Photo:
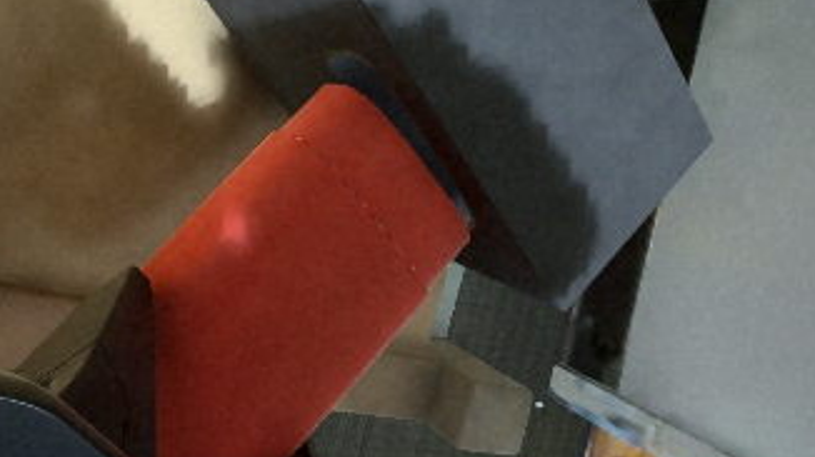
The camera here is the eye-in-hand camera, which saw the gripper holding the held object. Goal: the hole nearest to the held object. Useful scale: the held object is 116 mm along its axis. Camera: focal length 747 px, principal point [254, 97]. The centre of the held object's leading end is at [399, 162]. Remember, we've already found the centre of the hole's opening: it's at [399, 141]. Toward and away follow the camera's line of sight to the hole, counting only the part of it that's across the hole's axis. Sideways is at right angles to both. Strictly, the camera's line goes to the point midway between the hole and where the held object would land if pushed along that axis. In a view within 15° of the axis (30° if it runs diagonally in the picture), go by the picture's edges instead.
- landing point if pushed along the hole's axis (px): [418, 143]
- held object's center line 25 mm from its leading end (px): [309, 260]
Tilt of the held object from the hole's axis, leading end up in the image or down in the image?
up
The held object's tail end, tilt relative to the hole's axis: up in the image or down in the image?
down
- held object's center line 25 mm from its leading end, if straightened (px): [304, 255]
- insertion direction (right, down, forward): [0.72, -0.64, 0.26]
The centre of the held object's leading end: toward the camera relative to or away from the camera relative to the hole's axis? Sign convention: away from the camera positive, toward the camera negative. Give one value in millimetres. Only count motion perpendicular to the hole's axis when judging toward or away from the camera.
-6.1
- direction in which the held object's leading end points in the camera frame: [0.69, -0.68, 0.26]
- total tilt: 3 degrees
